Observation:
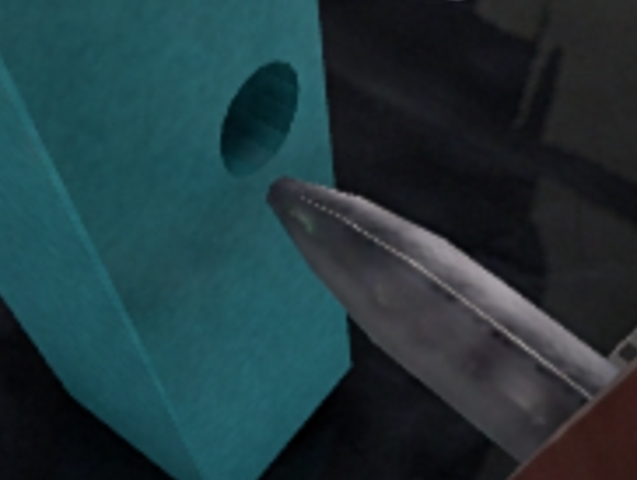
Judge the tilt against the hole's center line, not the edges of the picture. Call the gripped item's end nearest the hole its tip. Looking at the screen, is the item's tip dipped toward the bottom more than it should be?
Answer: No

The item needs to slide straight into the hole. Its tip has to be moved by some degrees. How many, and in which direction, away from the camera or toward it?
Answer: 3 degrees, away from the camera.

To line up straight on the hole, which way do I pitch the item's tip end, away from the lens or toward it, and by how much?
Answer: Away from the lens, 3°

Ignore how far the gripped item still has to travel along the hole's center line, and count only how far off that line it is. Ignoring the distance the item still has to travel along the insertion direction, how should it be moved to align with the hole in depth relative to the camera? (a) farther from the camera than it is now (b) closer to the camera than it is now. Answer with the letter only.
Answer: b

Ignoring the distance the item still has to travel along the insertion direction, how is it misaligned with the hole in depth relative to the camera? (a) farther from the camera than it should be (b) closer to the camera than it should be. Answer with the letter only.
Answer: a

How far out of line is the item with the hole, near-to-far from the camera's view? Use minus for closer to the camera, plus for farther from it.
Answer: +4.1 mm

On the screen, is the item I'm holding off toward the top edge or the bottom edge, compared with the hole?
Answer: bottom

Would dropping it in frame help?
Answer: No

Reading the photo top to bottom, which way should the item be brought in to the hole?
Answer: Toward the top
